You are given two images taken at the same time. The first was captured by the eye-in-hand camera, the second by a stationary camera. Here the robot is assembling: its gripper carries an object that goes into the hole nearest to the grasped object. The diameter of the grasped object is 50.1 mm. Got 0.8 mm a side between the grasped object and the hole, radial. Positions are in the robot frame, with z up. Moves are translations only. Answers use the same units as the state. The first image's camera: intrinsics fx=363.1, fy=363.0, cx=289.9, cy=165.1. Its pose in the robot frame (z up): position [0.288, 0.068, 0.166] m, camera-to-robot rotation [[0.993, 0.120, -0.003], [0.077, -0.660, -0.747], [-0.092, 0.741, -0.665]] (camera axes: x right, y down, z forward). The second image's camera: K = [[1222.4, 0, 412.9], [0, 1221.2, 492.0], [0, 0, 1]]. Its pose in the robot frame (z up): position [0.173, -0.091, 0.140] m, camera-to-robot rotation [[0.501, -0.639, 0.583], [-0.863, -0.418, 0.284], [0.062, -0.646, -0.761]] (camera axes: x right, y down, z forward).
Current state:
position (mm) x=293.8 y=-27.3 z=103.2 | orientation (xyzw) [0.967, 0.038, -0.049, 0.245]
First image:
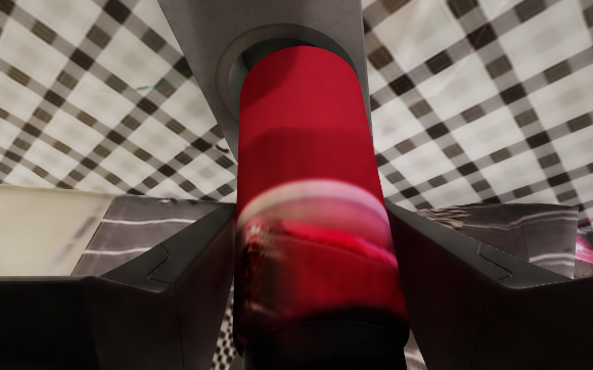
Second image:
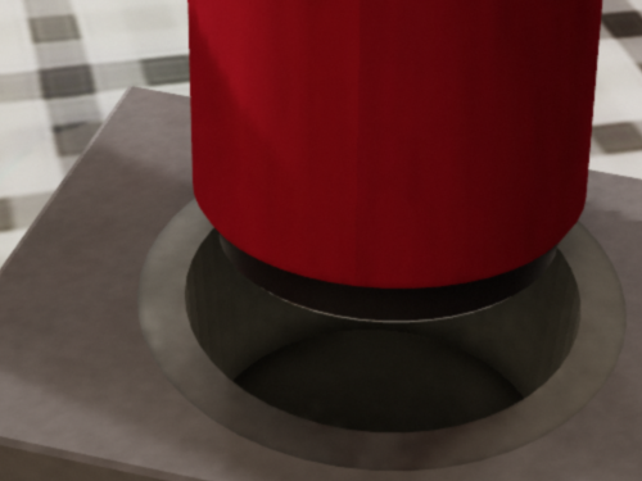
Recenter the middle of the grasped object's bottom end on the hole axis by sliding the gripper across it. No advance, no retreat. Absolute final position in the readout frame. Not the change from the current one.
x=287.8 y=-30.5 z=103.2
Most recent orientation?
[0.967, 0.038, -0.049, 0.245]
